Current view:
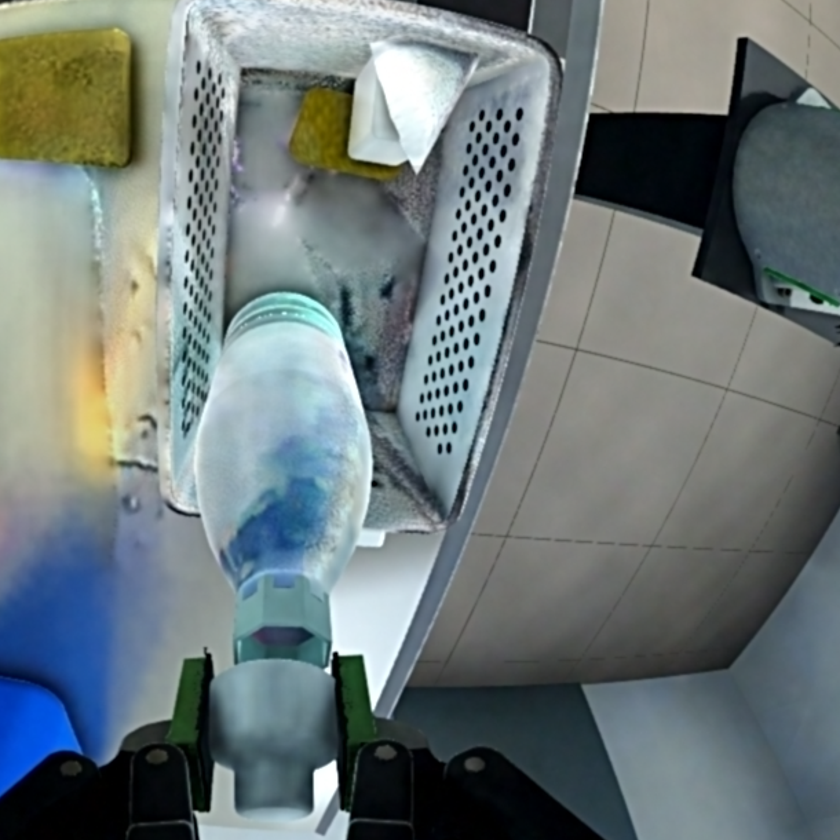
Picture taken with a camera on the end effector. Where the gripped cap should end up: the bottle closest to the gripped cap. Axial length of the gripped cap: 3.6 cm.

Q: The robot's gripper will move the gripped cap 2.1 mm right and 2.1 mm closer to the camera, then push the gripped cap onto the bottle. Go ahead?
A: Not yet. Tilt the gripped cap's rear end 8° closer to the camera, pivoting on its leading end. Then make that move, and push it straight on.
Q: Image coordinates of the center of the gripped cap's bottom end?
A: (273, 687)
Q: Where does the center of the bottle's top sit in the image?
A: (282, 654)
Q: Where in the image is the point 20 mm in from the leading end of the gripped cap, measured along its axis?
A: (274, 756)
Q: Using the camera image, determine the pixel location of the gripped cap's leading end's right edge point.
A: (337, 686)
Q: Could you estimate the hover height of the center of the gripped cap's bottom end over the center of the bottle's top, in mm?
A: 10.1
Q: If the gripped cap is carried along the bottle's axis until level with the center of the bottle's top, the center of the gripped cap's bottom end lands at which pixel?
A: (274, 659)
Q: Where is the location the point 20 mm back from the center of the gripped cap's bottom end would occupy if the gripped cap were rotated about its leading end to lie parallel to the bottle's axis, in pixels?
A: (272, 751)
